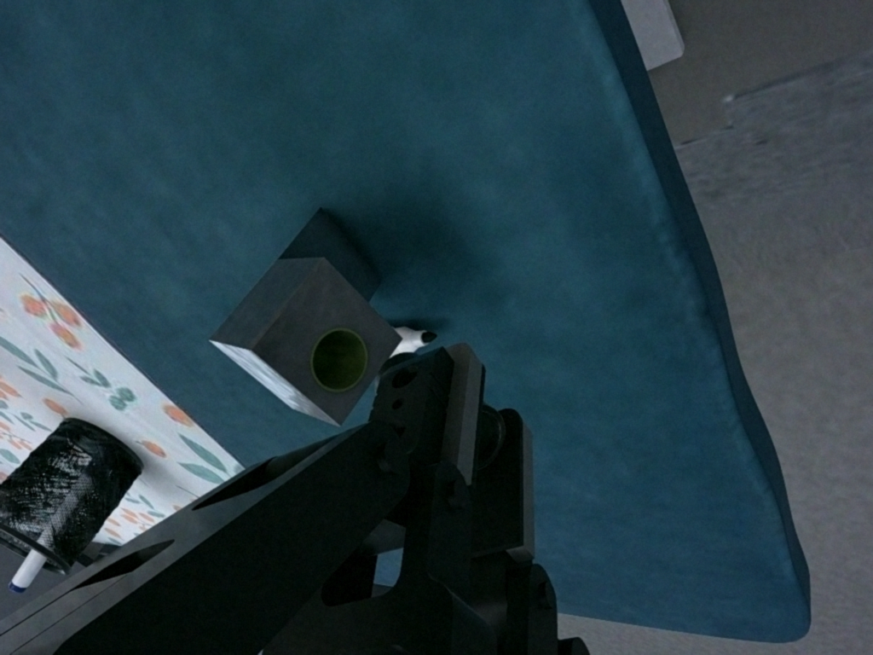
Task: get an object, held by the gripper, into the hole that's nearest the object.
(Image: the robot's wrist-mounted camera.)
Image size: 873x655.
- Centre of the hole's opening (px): (340, 360)
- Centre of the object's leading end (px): (403, 381)
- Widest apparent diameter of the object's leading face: 63 px
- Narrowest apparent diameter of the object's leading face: 54 px
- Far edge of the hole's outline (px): (364, 365)
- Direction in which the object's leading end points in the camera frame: [-0.45, -0.25, 0.86]
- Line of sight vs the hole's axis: 30°
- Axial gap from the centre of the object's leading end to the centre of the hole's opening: 36.1 mm
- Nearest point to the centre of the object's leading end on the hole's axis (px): (404, 374)
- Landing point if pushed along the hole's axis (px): (338, 366)
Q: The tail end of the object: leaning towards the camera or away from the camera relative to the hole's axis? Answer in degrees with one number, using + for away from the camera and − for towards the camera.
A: -8
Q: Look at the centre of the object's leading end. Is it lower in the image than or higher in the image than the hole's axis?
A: Lower
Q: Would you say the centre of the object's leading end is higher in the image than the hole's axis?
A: No
